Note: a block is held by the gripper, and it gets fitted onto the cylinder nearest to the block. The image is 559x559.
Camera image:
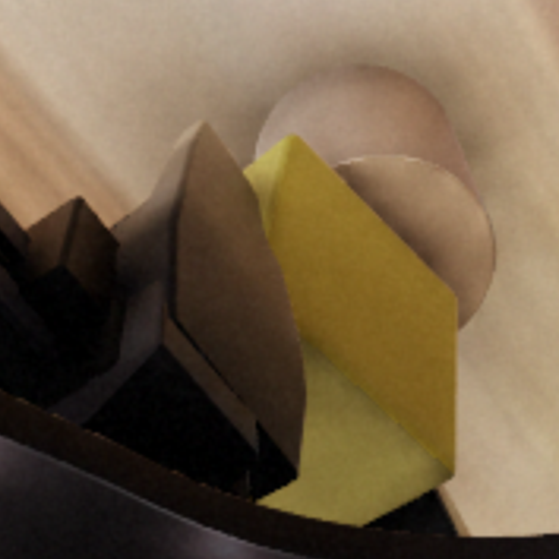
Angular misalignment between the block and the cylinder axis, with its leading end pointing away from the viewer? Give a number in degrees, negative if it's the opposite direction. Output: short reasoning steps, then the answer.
Leading end at (283, 284)
10 mm back along its center line: (271, 338)
If it were straight, that would be at (286, 331)
The difference has a component of 6.0 px away from the viewer
At about 7.91 px/mm, that's 6.0 / 7.91 = 0.8 mm
Its back end leans asin(0.8 / 10) = 5° that way, so its leading end points toward the viewer
So: -5

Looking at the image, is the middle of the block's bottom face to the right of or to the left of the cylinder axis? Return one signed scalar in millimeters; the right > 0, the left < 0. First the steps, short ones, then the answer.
Leading end at (283, 284), cylinder at (377, 268)
Gap along the axis ≈ 3.6 mm
Pushed straight on, it lands at (282, 269)
Its miss has a component of 94.2 px to the left
Scale that way ≈ 8.6 px/mm
Offset = 94.2 / 8.6 = 11.0 mm
So: -11.0

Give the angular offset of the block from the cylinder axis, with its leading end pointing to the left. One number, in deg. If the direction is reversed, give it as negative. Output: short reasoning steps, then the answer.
Leading end at (283, 284)
10 mm back along its center line: (271, 338)
If it were straight, that would be at (286, 331)
The difference has a component of 15.5 px to the left
At about 9.35 px/mm, that's 15.5 / 9.35 = 1.7 mm
Its back end leans asin(1.7 / 10) = 10° that way, so its leading end points to the right
So: -10

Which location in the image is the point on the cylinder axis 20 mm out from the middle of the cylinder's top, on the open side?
(397, 364)

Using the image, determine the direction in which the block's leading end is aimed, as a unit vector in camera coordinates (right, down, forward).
[0.14, -0.64, 0.75]

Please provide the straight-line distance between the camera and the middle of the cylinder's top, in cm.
13.1 cm

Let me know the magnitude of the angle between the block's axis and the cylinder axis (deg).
10°
